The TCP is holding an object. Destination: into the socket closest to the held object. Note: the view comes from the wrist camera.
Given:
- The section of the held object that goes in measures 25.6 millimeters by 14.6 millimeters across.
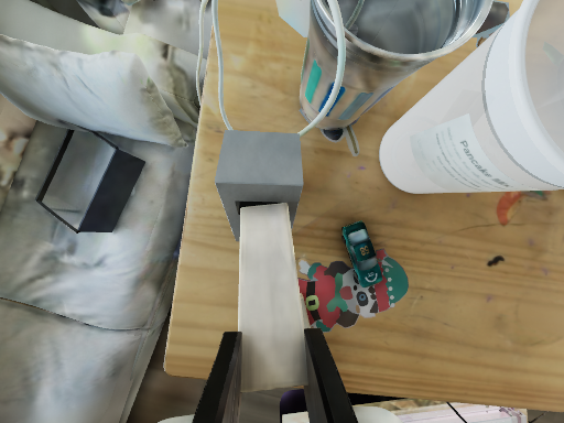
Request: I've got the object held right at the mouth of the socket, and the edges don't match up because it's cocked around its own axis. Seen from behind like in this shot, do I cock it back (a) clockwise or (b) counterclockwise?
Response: a

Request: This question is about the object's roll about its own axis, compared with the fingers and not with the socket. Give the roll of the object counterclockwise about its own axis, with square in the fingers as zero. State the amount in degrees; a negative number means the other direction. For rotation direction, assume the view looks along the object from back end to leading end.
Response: 5

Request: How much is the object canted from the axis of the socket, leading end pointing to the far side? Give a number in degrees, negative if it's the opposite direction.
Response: 4

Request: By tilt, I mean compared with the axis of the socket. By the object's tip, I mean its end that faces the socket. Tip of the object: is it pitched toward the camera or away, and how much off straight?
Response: Away, 4°

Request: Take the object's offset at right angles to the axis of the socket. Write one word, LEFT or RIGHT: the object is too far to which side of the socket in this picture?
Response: RIGHT

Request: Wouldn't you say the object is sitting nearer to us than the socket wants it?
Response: Yes

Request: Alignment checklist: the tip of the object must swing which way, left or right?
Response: right

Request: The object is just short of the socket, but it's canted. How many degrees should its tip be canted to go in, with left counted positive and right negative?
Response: -5°
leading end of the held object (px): (265, 211)
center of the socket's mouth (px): (259, 208)
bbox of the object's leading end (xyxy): [240, 201, 288, 220]
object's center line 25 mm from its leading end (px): (267, 253)
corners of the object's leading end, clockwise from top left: (240, 206), (287, 201), (288, 216), (245, 220)
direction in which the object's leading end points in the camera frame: [-0.09, -0.83, 0.55]
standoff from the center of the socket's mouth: 3.6 mm
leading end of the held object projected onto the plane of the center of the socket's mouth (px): (265, 206)
